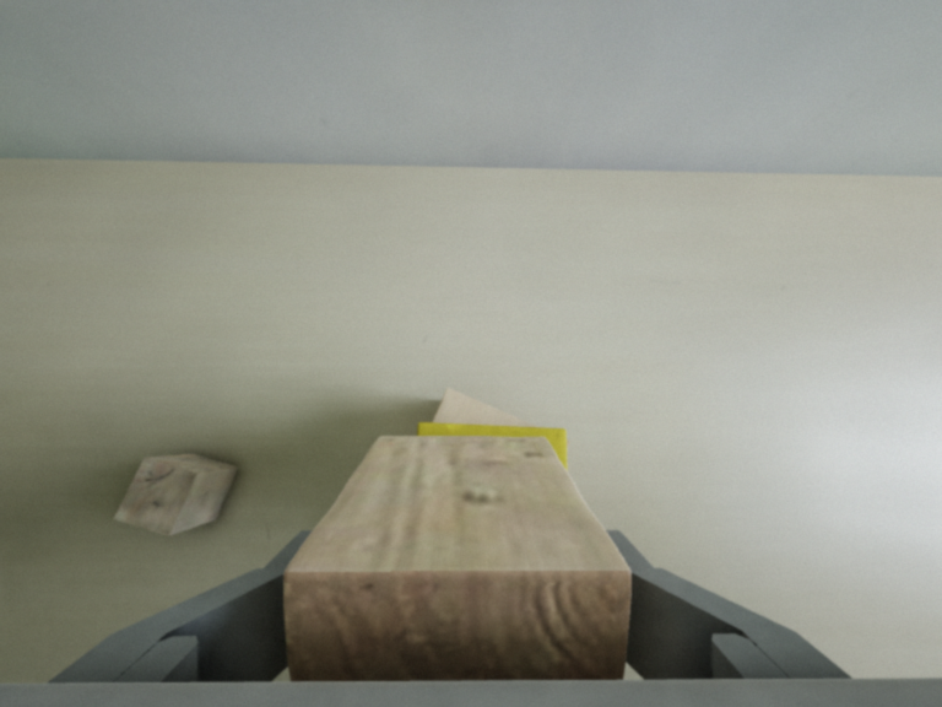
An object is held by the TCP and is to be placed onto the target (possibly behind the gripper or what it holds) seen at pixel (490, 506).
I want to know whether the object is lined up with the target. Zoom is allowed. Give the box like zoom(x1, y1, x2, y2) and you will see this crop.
zoom(290, 217, 780, 707)
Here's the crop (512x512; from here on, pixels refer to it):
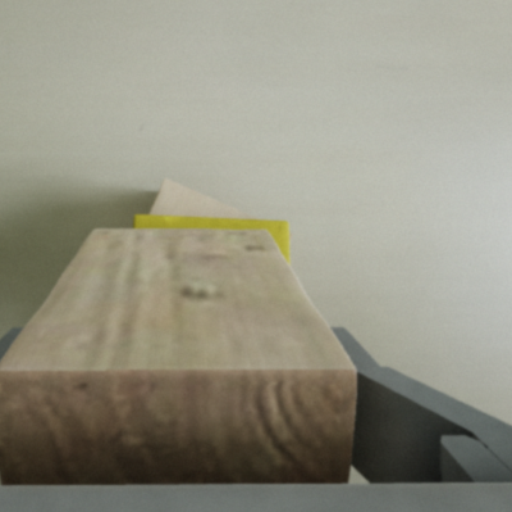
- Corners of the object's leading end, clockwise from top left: (93, 227), (267, 227), (260, 384), (97, 385)
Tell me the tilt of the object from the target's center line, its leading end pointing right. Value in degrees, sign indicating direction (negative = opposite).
1
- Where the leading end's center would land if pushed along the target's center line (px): (180, 293)
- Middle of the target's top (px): (209, 302)
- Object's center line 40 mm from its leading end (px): (177, 452)
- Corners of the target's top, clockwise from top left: (133, 213), (290, 220), (295, 401), (117, 395)
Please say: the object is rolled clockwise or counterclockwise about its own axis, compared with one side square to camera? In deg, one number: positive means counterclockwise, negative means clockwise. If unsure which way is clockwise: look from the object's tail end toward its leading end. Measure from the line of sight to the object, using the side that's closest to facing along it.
1
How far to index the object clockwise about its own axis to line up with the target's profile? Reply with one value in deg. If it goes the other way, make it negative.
2
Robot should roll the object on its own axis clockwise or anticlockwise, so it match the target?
clockwise
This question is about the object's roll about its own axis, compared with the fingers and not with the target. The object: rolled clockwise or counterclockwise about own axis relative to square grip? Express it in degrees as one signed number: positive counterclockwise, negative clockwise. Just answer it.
0
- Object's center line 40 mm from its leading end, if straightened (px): (179, 364)
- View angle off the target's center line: 13°
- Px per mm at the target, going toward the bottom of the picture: 3.1
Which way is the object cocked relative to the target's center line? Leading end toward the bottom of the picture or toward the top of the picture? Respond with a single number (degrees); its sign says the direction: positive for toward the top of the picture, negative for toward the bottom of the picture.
21
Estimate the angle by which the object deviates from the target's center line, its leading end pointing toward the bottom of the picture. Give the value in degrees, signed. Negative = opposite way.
-21
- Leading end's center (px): (180, 308)
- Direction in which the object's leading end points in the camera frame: [-0.02, -0.12, 0.99]
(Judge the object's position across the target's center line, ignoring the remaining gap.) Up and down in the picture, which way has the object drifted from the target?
Up
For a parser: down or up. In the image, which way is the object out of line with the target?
up
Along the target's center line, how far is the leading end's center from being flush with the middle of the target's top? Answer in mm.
Unclear from nearly end-on: probably 16 to 30 mm. A side view would help.
